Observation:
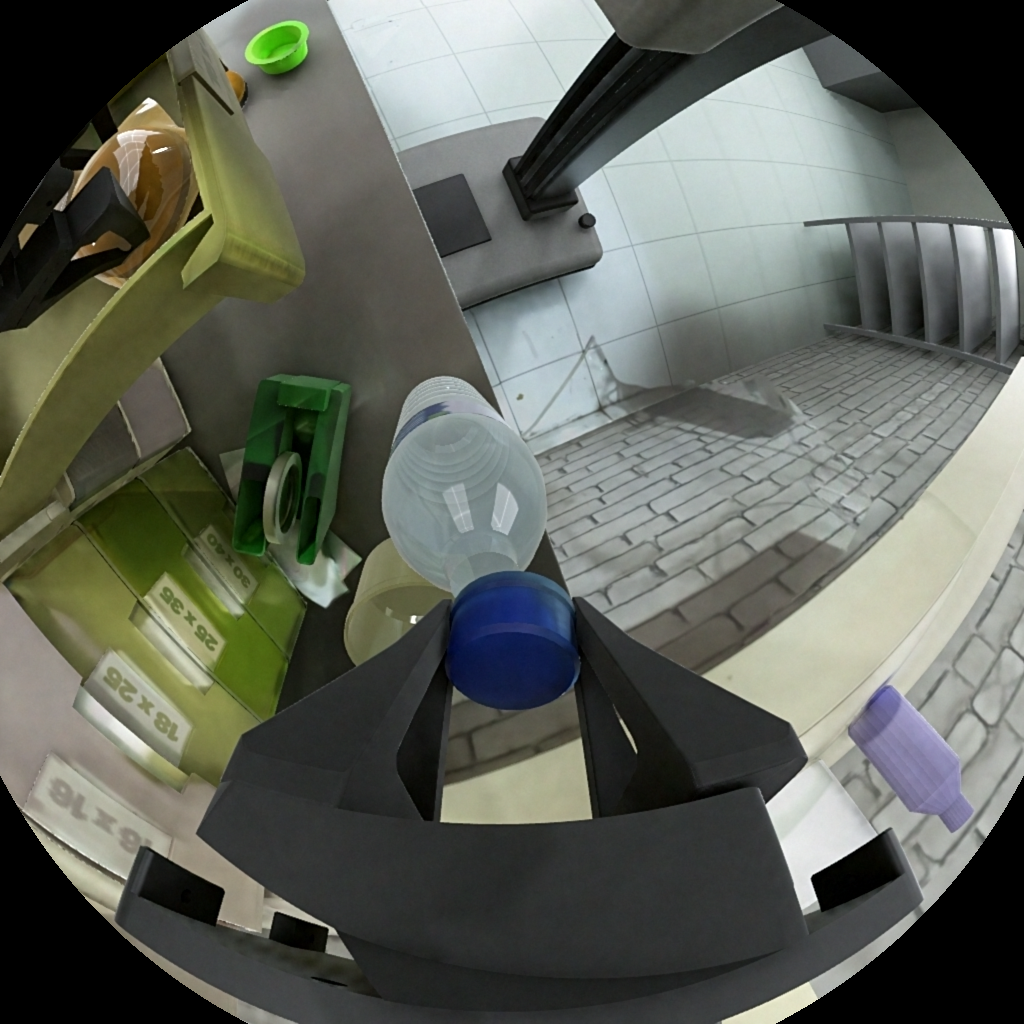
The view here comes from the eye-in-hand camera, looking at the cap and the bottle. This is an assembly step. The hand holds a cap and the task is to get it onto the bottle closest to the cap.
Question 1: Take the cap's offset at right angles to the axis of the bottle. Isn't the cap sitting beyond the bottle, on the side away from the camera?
No

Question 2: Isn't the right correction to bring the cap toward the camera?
No

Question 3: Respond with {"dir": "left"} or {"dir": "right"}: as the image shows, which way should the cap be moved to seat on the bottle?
{"dir": "left"}

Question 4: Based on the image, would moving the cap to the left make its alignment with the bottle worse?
No

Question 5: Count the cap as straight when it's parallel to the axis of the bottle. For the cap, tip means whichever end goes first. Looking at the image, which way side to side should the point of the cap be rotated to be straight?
Left

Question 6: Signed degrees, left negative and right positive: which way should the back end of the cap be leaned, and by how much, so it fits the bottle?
+12.7°
